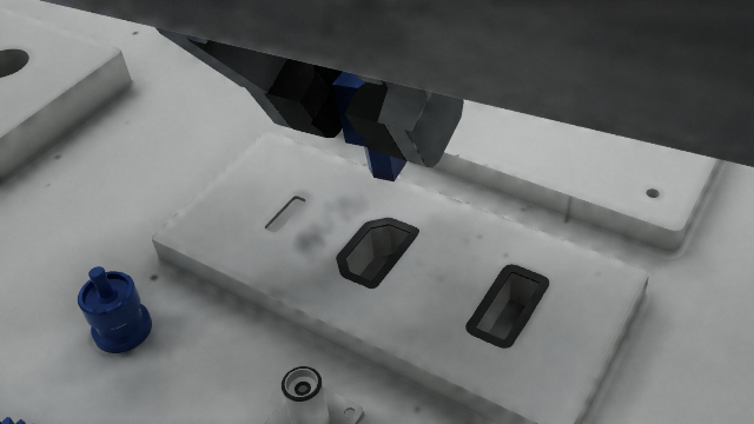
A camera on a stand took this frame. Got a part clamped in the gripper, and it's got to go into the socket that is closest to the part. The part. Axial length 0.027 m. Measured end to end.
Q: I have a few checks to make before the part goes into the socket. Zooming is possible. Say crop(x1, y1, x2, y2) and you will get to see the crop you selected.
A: crop(280, 80, 520, 320)
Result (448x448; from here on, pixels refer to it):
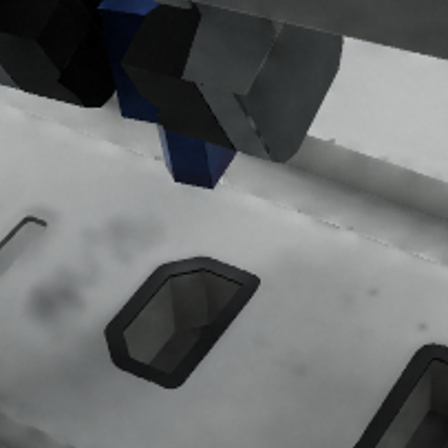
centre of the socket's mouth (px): x=176, y=315
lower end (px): x=214, y=140
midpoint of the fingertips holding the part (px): x=172, y=79
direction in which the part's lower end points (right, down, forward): [0.15, 0.72, 0.68]
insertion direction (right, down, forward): [0.07, 0.71, 0.70]
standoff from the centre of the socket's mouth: 22.3 mm
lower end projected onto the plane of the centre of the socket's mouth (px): x=222, y=261
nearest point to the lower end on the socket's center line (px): x=163, y=194
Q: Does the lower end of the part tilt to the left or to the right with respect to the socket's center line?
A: right
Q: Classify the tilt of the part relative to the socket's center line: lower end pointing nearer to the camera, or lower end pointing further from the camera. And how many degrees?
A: nearer, 2 deg
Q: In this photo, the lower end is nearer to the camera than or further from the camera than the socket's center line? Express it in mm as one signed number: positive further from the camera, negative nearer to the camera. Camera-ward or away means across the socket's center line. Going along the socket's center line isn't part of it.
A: +9.4
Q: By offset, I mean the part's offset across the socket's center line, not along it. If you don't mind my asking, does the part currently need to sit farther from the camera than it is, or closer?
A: closer
